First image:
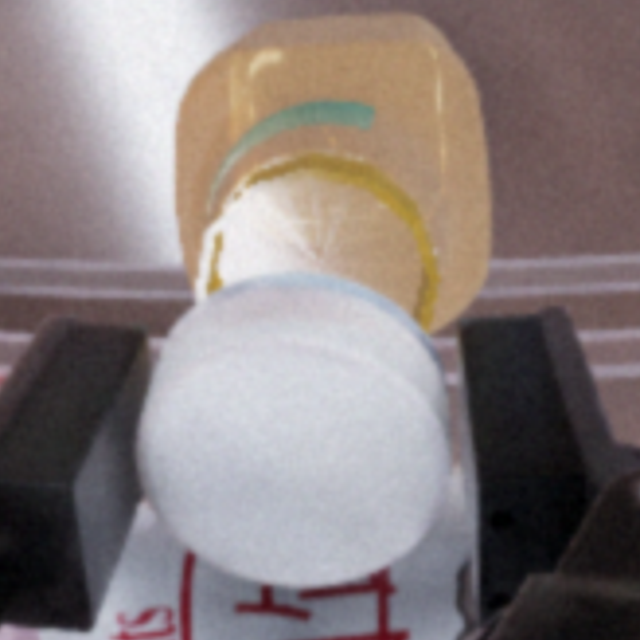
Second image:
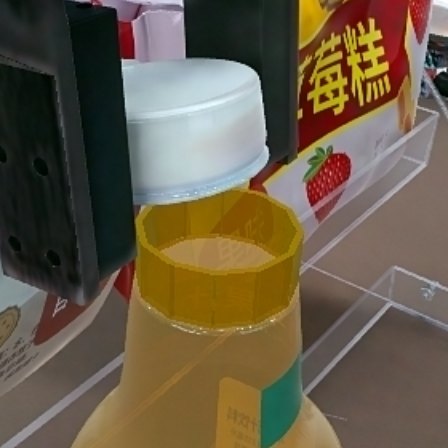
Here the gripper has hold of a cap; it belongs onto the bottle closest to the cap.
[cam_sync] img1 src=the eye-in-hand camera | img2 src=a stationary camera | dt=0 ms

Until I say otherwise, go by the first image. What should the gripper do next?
Swing the cap's rear end 12° to the near side, pivoting on its leading end. Shift the cap 13.9 mm to the near side. Then slide it straight on.
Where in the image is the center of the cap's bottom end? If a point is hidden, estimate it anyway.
(300, 401)
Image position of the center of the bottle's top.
(316, 287)
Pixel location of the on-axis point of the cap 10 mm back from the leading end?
(295, 443)
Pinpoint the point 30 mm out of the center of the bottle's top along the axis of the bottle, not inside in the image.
(304, 356)
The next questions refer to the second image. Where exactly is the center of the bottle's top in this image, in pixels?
(219, 226)
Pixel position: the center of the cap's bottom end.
(172, 166)
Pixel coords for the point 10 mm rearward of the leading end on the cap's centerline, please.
(164, 118)
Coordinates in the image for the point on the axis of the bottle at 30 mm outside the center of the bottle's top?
(227, 82)
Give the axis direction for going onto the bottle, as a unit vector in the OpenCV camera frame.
[-0.07, 0.83, 0.56]
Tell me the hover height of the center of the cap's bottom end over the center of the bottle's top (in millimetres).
7.5 mm
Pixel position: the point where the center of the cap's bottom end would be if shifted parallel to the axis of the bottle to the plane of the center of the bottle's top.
(171, 198)
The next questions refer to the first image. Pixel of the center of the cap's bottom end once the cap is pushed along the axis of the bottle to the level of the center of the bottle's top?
(303, 382)
